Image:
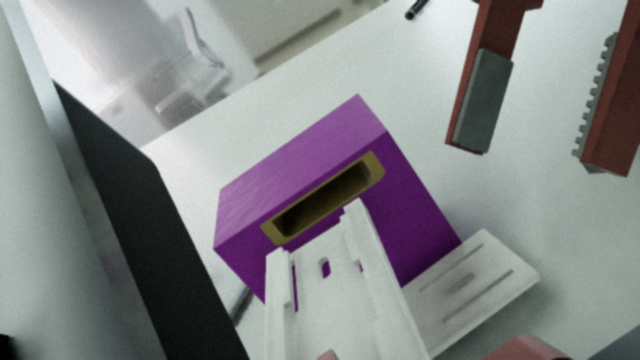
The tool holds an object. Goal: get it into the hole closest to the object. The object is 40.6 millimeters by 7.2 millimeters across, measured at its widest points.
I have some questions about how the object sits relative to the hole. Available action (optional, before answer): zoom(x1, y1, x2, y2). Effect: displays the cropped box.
zoom(220, 60, 520, 360)
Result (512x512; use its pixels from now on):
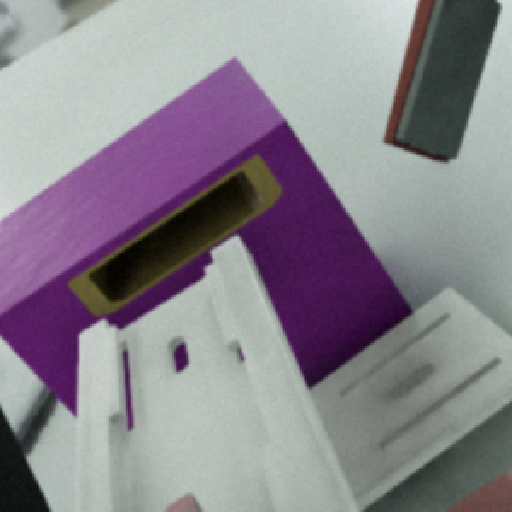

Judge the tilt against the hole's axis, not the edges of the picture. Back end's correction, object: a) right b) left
a

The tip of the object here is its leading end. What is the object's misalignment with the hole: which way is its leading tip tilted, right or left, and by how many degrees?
Right, 2 degrees

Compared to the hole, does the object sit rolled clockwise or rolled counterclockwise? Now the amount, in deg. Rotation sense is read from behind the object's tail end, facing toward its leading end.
clockwise, 2°

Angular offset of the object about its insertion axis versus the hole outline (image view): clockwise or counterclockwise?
clockwise

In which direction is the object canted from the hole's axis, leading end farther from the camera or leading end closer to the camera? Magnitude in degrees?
farther, 3°

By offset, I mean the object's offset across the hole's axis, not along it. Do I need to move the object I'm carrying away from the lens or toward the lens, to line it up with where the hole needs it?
I need to move it toward the lens.

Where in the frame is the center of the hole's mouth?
[176, 239]

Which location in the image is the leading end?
[164, 295]

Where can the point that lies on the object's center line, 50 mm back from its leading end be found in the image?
[188, 428]

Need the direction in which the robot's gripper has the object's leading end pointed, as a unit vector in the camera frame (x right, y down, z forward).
[-0.08, -0.34, 0.94]

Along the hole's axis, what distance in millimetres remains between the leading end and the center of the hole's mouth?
22 mm

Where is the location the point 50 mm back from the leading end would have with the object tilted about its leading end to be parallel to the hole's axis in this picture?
[200, 440]

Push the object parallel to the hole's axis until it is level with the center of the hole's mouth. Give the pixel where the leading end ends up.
[153, 251]
